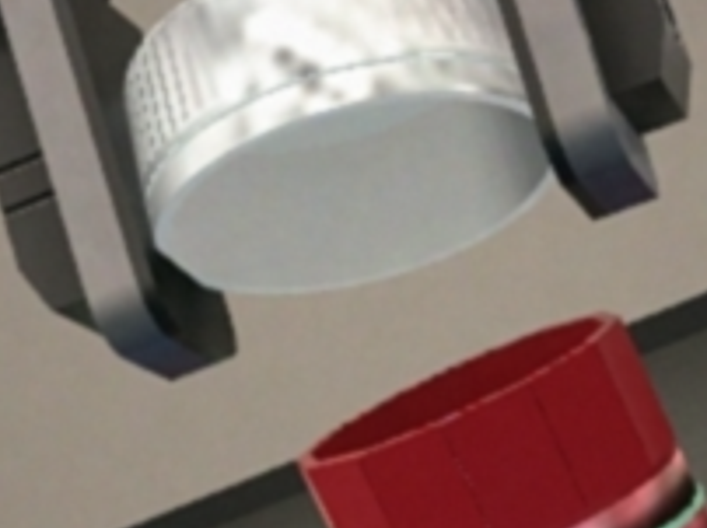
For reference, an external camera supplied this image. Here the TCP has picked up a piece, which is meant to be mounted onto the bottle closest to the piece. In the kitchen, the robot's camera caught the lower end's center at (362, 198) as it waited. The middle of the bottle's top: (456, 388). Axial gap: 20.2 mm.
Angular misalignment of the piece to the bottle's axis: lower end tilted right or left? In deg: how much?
left, 9 degrees
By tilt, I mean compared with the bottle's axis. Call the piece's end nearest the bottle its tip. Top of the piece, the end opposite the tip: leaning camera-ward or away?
Away
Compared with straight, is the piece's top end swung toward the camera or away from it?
The top end is swung away from the camera.
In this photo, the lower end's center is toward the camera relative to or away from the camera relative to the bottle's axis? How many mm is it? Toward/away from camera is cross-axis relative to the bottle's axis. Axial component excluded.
Unclear from this view: probably between 2.0 mm toward and 9.0 mm away. I'd look again from closer, or from another side.
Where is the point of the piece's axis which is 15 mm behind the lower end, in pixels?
(325, 61)
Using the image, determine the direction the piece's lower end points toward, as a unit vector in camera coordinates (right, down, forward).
[0.26, 0.92, -0.30]
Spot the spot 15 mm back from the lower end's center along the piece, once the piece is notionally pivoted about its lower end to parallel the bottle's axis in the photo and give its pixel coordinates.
(294, 53)
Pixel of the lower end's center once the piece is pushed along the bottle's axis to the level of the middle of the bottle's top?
(452, 389)
